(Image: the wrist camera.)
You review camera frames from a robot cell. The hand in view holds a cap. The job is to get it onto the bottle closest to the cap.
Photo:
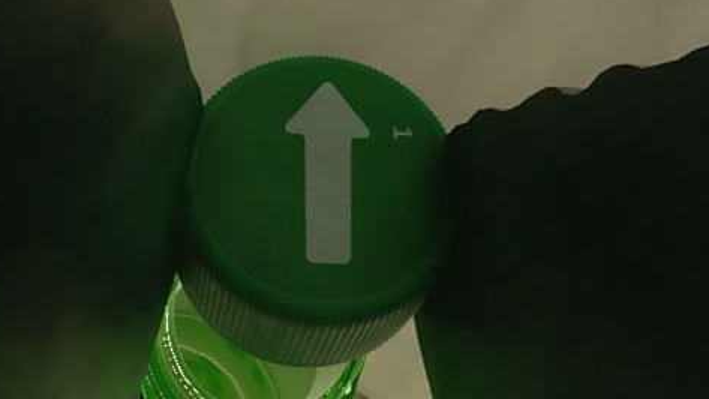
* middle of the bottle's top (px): [271, 304]
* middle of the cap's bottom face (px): [309, 222]
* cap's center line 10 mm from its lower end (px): [323, 178]
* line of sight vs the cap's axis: 26 degrees
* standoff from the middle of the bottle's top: 9.0 mm
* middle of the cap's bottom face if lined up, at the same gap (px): [291, 278]
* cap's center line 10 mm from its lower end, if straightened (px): [335, 184]
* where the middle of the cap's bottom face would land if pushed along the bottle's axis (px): [289, 250]

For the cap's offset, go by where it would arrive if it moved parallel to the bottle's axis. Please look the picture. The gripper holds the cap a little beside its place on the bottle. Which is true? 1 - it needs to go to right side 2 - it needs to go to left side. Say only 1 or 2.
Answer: 2

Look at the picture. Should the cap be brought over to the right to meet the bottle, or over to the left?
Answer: left

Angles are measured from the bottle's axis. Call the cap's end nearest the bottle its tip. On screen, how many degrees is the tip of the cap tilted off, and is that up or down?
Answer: 3°, down

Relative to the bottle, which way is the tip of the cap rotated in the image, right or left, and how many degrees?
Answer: Right, 7 degrees

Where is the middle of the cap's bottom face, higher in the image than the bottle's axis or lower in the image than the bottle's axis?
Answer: higher

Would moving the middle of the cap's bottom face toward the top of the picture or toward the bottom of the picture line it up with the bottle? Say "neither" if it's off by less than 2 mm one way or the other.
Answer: down
